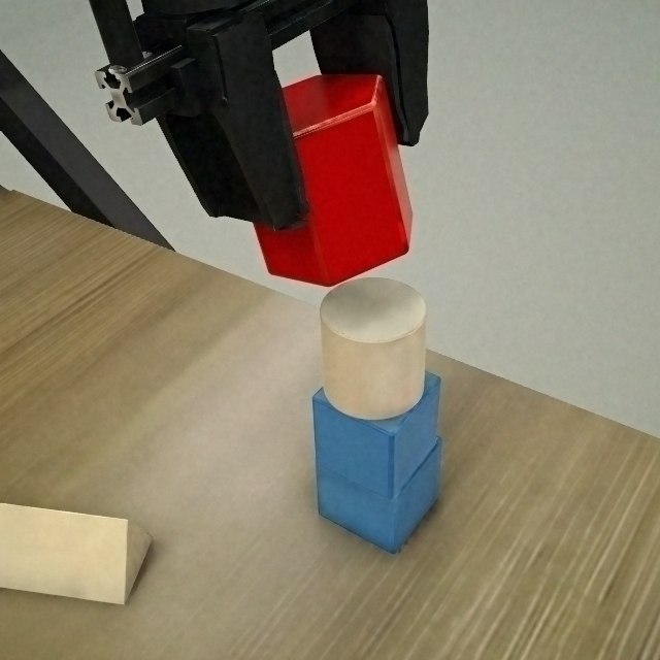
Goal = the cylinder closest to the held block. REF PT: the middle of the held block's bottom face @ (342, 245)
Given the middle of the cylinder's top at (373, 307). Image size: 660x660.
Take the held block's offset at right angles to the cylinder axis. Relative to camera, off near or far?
Far

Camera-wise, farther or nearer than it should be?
Farther

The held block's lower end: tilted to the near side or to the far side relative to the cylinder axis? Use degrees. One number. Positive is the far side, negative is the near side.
-6

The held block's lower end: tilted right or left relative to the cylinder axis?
right

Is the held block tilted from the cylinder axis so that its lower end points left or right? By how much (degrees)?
right, 12°

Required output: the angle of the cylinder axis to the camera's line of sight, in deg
53°

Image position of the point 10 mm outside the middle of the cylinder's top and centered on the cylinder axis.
(373, 277)

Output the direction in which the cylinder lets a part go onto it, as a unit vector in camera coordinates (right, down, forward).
[0.03, 0.78, 0.63]

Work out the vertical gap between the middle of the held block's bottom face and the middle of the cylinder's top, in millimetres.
15.8 mm

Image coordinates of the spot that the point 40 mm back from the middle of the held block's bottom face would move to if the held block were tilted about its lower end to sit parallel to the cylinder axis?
(338, 104)

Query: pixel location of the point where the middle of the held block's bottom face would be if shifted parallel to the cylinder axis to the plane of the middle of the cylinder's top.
(343, 293)
